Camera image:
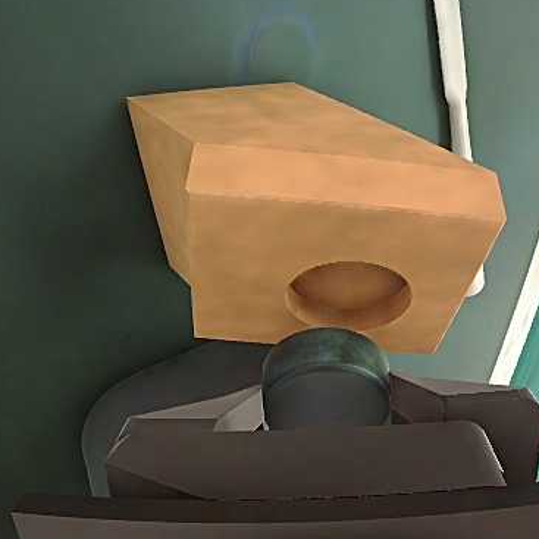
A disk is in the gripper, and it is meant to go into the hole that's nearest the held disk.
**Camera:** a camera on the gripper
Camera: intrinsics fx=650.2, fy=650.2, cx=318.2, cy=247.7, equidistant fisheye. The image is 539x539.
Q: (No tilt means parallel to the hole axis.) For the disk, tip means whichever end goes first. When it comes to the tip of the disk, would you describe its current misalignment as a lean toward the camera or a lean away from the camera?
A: Away
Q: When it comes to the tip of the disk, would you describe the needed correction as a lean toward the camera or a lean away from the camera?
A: Toward
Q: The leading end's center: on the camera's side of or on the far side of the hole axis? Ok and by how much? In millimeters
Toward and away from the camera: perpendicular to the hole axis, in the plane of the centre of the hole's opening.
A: Far side, 5.8 mm
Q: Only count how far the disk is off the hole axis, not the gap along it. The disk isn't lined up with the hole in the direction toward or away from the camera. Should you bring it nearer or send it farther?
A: Nearer
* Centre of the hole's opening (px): (348, 299)
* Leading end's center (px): (325, 372)
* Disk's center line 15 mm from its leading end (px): (326, 410)
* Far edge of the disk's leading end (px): (327, 412)
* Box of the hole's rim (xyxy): [284, 261, 412, 331]
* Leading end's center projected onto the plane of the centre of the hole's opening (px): (326, 309)
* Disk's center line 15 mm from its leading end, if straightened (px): (325, 417)
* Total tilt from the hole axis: 17 degrees
